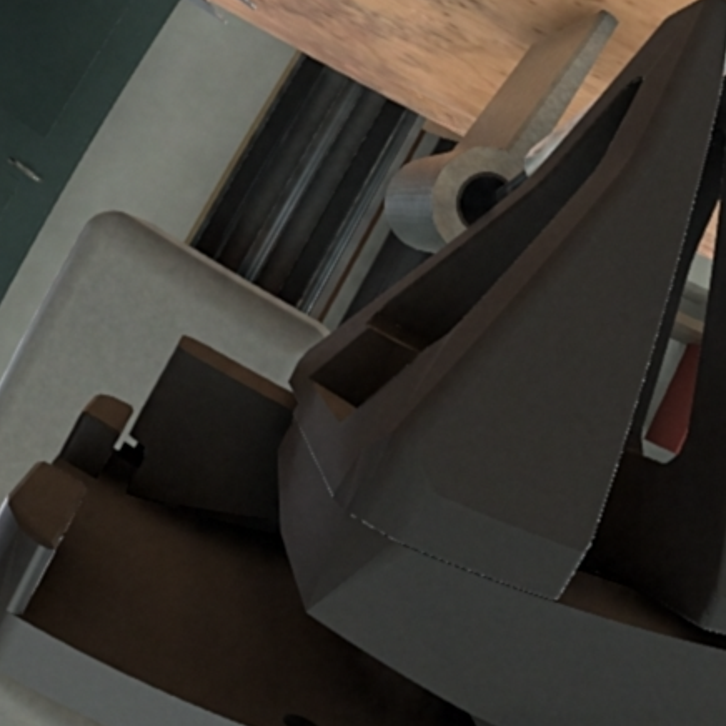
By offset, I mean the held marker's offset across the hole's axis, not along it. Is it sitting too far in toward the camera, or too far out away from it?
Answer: Too far out away from it
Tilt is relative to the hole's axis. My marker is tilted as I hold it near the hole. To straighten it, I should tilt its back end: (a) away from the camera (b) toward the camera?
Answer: b
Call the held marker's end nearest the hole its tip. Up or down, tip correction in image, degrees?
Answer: Up 17°
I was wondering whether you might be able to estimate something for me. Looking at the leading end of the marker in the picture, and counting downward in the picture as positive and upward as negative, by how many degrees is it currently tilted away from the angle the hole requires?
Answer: +17°
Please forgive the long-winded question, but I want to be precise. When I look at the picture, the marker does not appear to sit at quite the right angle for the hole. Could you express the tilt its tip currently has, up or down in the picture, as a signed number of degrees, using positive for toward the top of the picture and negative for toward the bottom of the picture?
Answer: -17°
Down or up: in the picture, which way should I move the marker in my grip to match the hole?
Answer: down
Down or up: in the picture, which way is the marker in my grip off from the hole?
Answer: up
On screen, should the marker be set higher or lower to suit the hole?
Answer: lower
